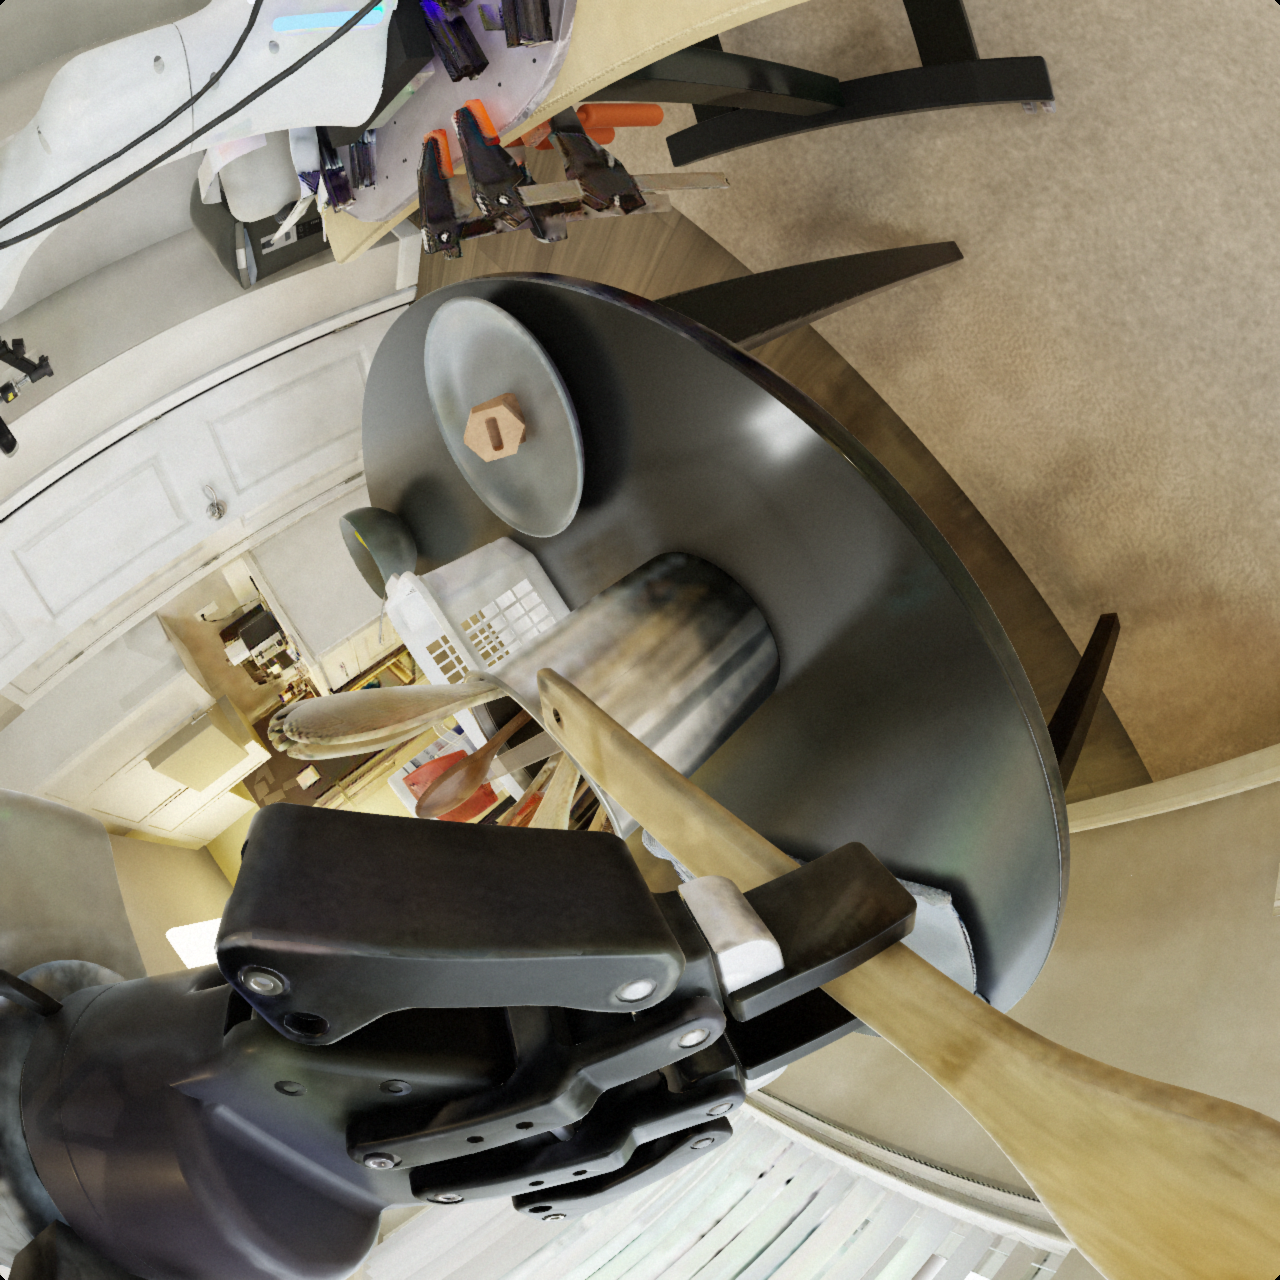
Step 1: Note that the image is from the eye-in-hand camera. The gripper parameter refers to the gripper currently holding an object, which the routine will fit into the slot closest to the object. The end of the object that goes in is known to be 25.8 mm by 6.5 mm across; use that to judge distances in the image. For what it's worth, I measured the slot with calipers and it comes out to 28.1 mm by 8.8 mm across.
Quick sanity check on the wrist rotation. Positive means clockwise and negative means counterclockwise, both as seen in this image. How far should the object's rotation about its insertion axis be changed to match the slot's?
-11°

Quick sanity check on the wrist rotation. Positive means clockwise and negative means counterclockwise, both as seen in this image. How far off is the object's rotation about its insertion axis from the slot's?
11°

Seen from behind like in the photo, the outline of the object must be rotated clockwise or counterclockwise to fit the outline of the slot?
counterclockwise

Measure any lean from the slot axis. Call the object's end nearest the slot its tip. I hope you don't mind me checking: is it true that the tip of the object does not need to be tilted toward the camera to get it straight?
No

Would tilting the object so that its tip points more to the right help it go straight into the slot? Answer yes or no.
yes

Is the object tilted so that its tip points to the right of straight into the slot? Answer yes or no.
no
